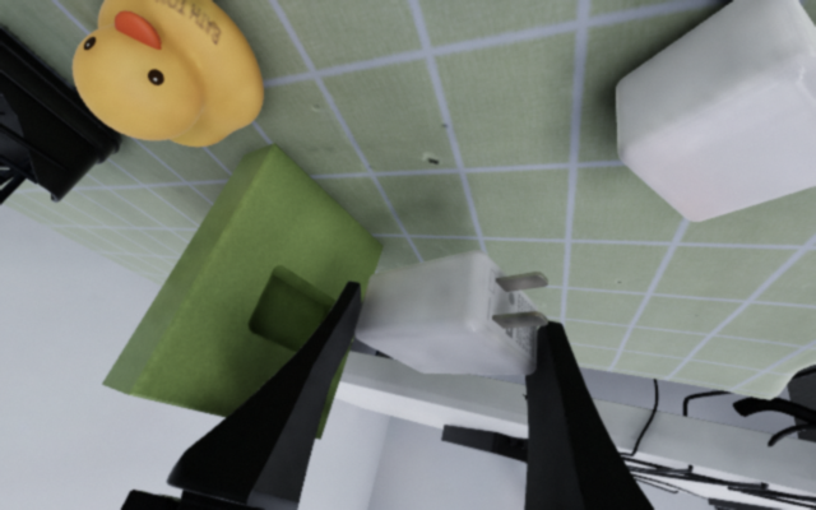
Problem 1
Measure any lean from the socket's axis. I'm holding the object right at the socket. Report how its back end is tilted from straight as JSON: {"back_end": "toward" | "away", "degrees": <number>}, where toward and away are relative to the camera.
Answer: {"back_end": "toward", "degrees": 7}

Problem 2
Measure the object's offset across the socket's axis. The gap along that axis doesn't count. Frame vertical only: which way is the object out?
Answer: Toward the bottom

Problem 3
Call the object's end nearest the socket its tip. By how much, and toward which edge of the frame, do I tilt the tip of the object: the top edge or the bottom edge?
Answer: 6° toward the top edge

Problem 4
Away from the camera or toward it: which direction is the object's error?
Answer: Away from the camera.

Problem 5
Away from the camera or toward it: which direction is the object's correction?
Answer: Toward the camera.
